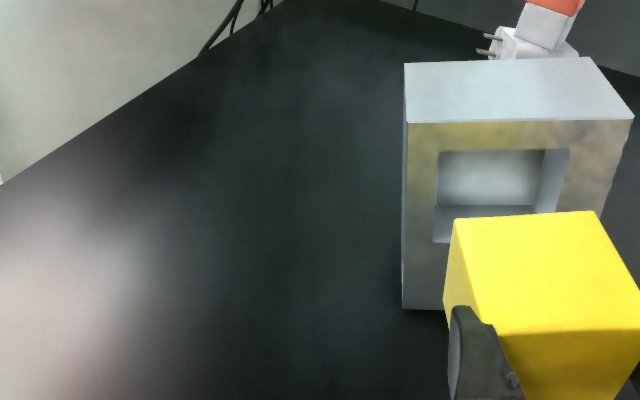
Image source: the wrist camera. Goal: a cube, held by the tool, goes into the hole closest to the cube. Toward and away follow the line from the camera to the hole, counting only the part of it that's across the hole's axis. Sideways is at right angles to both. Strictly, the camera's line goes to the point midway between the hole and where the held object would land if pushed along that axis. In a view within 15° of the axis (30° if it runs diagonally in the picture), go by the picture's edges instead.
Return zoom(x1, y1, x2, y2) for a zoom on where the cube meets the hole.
zoom(310, 70, 640, 400)
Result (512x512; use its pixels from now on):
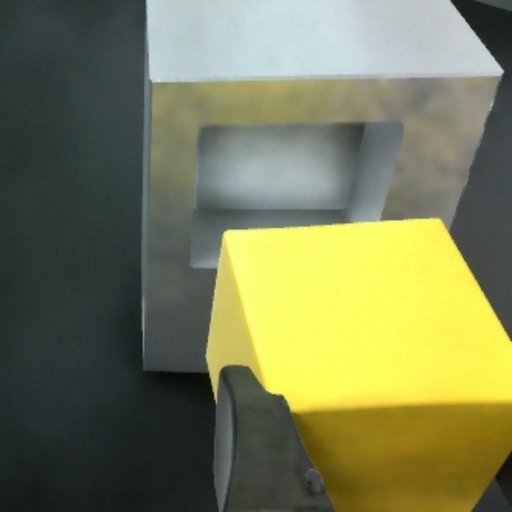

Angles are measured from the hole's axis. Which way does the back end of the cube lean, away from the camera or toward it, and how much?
Away from the camera, 7 degrees.

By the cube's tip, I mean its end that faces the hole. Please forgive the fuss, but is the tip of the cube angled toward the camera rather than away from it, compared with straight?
Yes

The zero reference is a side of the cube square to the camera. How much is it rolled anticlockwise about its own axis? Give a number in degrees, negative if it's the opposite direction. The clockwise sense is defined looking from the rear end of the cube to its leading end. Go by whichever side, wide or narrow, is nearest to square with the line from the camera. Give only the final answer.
-22

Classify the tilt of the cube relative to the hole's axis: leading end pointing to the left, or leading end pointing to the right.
Left

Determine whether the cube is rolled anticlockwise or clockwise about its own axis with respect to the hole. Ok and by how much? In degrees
1° clockwise

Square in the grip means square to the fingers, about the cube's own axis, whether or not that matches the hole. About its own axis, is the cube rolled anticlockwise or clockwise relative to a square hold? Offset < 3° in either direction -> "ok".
ok
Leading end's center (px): [312, 291]
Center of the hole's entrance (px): [288, 201]
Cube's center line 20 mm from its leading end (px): [348, 389]
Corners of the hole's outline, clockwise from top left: [198, 123], [407, 121], [368, 270], [188, 267]
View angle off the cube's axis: 53°
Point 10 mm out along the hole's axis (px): [296, 233]
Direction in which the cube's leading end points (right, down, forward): [0.00, -0.68, 0.73]
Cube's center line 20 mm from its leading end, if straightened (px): [335, 382]
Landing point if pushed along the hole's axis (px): [289, 200]
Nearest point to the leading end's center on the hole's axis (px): [311, 291]
